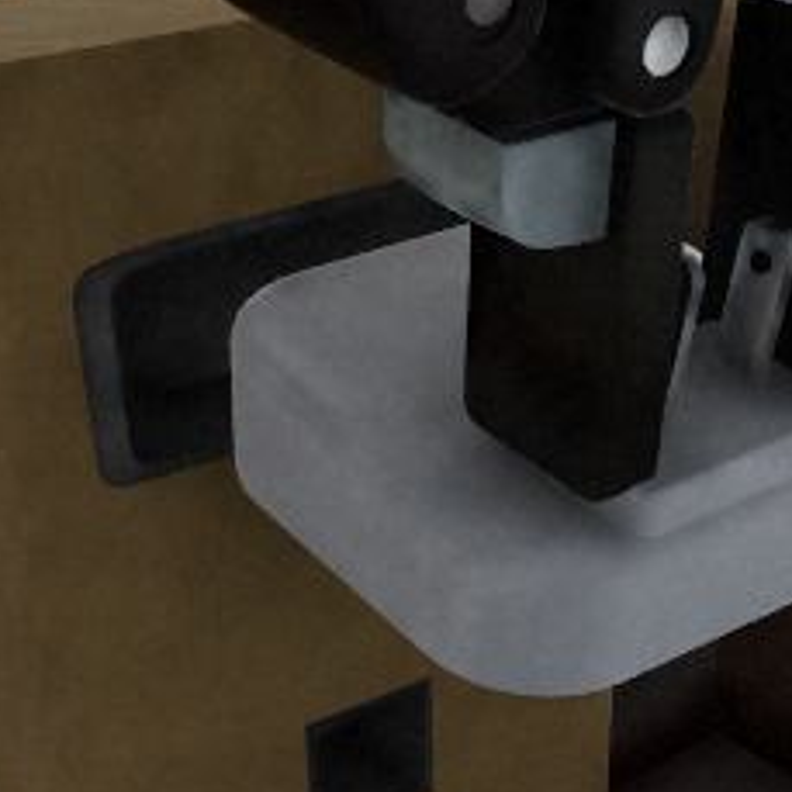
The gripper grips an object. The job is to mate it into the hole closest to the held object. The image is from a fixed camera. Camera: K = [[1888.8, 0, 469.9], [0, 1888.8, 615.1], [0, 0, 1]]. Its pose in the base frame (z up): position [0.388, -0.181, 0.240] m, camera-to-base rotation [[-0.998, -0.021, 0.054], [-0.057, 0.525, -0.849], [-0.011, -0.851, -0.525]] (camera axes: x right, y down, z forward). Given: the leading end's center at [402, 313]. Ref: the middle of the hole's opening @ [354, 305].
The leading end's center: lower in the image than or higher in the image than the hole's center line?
Higher
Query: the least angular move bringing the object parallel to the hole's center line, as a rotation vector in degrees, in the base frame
[5, 4, -2]
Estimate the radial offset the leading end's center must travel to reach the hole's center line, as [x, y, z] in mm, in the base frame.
[-0.2, -0.1, -2.6]
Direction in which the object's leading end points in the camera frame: [-0.61, -0.50, 0.61]
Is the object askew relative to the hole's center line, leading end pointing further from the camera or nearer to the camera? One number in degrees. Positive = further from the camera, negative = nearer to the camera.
-5
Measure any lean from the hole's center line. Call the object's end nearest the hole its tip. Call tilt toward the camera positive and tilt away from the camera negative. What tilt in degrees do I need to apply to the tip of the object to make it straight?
-5°
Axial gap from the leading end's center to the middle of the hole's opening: 10.8 mm
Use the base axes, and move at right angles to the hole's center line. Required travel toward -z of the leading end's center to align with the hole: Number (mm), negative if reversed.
2.6
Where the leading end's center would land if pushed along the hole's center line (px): [352, 286]
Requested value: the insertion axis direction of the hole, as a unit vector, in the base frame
[0.64, -0.77, 0.00]
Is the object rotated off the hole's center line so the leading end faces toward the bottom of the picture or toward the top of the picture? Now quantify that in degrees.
4 deg up
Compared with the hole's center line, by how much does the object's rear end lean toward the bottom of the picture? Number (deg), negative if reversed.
4
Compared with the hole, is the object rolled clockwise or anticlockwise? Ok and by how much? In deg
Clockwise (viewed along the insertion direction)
0 deg
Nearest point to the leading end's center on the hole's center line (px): [404, 333]
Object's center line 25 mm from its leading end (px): [534, 405]
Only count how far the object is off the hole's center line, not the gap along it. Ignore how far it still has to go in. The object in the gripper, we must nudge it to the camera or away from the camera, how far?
Away from the camera, 1.8 mm.
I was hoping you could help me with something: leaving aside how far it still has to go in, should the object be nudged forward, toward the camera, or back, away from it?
back
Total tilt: 7 deg
